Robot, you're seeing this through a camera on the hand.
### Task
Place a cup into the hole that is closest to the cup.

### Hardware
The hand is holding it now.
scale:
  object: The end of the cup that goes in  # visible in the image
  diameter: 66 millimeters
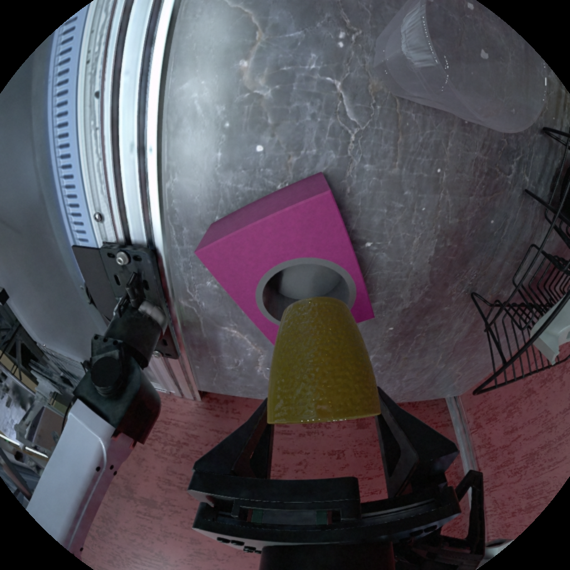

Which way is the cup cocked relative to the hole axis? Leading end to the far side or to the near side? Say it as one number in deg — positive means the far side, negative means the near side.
-15

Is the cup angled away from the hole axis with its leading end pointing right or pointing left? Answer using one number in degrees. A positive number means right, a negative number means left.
-1

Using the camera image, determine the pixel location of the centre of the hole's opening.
[306, 299]

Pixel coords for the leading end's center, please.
[315, 313]

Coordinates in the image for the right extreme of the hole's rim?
[349, 295]

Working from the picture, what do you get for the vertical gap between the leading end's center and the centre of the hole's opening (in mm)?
14.9

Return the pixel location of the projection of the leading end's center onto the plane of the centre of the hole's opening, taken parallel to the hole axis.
[314, 299]
